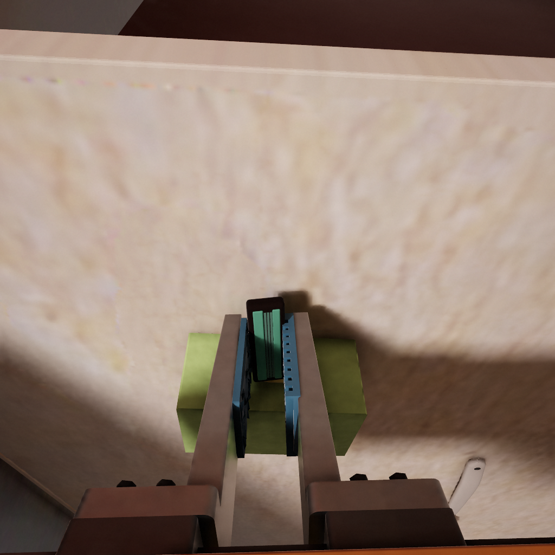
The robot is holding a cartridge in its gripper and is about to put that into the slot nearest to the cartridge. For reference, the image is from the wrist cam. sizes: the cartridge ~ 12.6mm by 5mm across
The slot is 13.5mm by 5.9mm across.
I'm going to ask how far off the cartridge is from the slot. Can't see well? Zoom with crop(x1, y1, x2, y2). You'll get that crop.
crop(190, 310, 340, 460)
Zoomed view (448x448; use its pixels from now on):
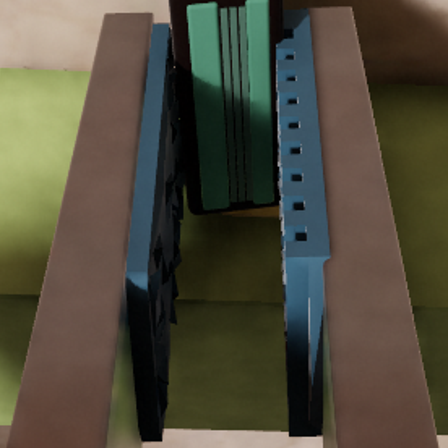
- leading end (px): (236, 200)
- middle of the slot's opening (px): (263, 194)
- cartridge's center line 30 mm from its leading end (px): (227, 37)
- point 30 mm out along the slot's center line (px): (284, 64)
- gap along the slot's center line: 3.4 mm
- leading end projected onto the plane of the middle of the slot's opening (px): (234, 213)
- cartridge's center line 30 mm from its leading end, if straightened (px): (254, 66)
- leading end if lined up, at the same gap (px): (265, 181)
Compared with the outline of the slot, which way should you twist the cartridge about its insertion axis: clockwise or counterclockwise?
Twist it clockwise.
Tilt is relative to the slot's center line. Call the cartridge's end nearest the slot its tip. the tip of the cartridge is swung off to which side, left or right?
right
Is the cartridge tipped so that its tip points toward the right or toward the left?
Its tip points toward the right.
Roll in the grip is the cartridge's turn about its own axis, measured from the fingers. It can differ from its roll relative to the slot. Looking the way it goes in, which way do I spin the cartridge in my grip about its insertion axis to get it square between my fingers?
Clockwise
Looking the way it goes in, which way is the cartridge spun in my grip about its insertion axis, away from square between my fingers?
Counterclockwise
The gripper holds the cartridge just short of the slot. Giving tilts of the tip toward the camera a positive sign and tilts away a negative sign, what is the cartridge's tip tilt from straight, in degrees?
+7°
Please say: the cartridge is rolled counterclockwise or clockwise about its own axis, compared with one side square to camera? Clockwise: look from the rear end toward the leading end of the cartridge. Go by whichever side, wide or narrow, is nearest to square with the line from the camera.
counterclockwise
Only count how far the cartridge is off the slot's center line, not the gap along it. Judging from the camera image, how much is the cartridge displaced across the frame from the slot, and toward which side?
3.4 mm toward the left
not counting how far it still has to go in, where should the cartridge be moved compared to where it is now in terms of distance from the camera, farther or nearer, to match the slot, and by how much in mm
farther, 3.4 mm
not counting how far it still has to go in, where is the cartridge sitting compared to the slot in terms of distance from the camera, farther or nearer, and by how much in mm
nearer, 3.4 mm
